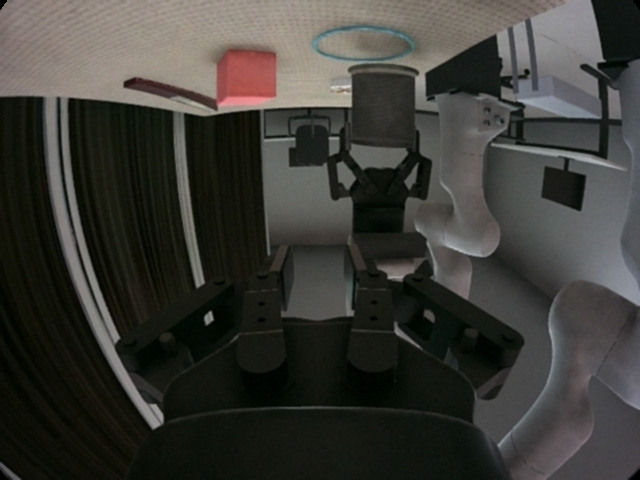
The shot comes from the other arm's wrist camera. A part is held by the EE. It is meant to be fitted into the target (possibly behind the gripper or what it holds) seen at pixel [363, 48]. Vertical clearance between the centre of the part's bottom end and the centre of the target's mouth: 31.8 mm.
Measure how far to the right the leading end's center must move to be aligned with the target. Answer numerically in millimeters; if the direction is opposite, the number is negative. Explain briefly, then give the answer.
Leading end at [383, 69], target at [363, 48]
Gap along the axis ≈ 31.8 mm
Pushed straight in, it lands at [382, 47]
Its miss has a component of 19.2 px to the right
Scale that way ≈ 0.78 px/mm
Offset = 19.2 / 0.78 = 24.6 mm
Answer: -24.6

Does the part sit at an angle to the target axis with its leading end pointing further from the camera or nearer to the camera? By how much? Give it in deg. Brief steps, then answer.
If it were straight, the part would be seen about 74° from end-on
It's seen about 80° from end-on
Its rear end leans 80 - 74 = 6° further from the camera, so its leading end points nearer to the camera
Answer: Nearer, 6°

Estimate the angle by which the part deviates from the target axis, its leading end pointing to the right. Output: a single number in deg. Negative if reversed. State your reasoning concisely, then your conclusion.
Leading end at [383, 69]
50 mm back along its center line: [383, 106]
If it were straight, that would be at [384, 106]
The difference has a component of 0.9 px to the left
At about 0.79 px/mm, that's 0.9 / 0.79 = 1.1 mm
Its rear end leans asin(1.1 / 50) = 1° that way, so its leading end points to the right
Answer: 1

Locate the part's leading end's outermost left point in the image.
[347, 68]

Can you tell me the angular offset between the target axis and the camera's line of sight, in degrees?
69°

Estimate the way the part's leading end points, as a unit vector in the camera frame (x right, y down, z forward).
[-0.01, -0.89, -0.45]
